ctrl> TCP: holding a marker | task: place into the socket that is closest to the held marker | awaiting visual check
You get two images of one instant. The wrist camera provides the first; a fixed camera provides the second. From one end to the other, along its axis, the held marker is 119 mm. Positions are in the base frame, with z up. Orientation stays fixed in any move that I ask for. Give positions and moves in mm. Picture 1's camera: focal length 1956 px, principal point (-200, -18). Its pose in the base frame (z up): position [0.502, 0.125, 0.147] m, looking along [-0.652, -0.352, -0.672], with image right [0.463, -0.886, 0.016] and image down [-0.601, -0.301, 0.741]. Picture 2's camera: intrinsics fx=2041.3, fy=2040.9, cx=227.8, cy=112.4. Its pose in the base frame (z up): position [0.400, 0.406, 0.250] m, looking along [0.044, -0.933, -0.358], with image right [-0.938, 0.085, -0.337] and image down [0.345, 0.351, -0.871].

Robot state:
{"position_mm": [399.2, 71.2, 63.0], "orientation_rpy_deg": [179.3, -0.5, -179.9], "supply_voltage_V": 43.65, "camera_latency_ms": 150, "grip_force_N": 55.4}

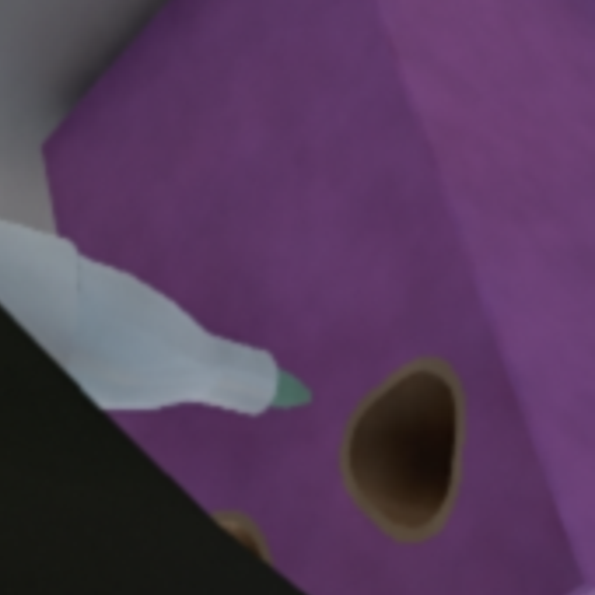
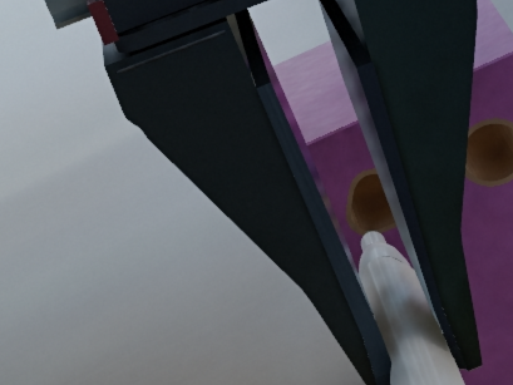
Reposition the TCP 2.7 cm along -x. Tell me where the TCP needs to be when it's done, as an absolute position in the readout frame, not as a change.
[372.2, 71.2, 63.0]
